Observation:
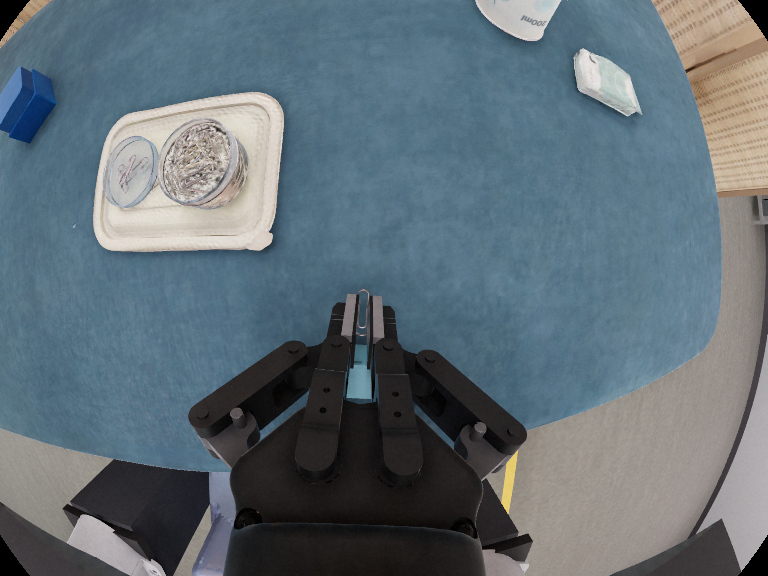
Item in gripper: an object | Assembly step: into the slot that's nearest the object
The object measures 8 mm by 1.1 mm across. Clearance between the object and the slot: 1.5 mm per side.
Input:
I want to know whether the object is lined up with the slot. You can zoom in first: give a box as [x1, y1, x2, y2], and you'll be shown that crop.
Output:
[290, 270, 420, 400]
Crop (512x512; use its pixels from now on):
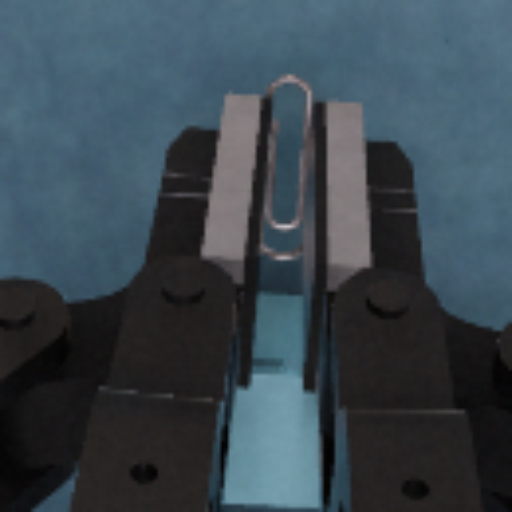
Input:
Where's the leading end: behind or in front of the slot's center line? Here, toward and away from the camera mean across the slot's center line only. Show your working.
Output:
Leading end at (281,260), slot at (274,363)
Gap along the axis ≈ 18.0 mm
Pushed straight in, it lands at (273,372)
Its miss has a component of 9.5 px toward the viewer
Scale that way ≈ 2.13 px/mm
Offset = 9.5 / 2.13 = 4.5 mm
Answer: In front
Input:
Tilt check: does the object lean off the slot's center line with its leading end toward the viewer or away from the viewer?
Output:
Away
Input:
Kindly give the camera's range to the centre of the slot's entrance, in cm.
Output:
19.6 cm
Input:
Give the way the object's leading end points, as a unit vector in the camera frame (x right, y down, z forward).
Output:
[-0.08, 0.98, 0.20]
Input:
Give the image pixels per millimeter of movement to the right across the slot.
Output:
6.4
